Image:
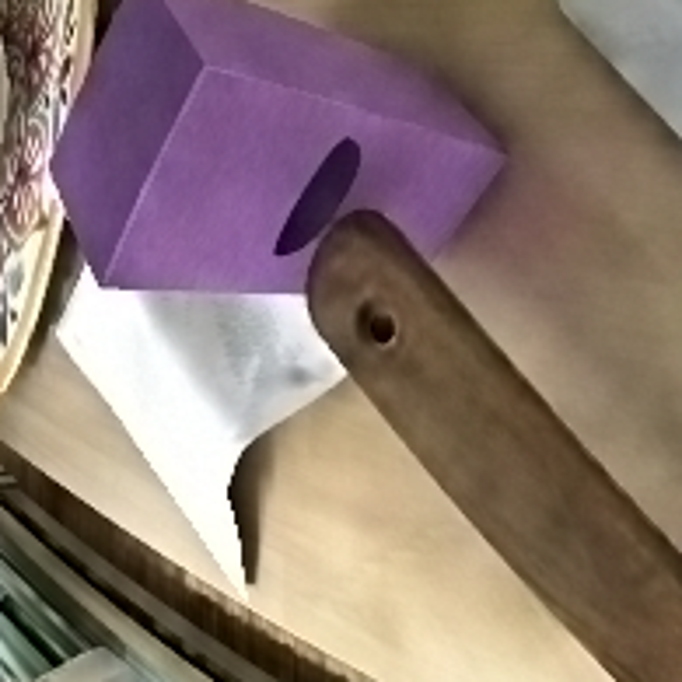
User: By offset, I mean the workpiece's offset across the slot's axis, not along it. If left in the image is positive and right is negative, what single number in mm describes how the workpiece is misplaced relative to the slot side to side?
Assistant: +3 mm

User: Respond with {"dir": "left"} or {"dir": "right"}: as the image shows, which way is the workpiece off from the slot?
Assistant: {"dir": "left"}

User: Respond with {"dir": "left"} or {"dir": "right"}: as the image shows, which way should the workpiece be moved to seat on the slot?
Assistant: {"dir": "right"}

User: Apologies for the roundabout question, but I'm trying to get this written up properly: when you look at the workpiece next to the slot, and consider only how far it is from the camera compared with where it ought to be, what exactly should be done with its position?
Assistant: Move it closer to the camera
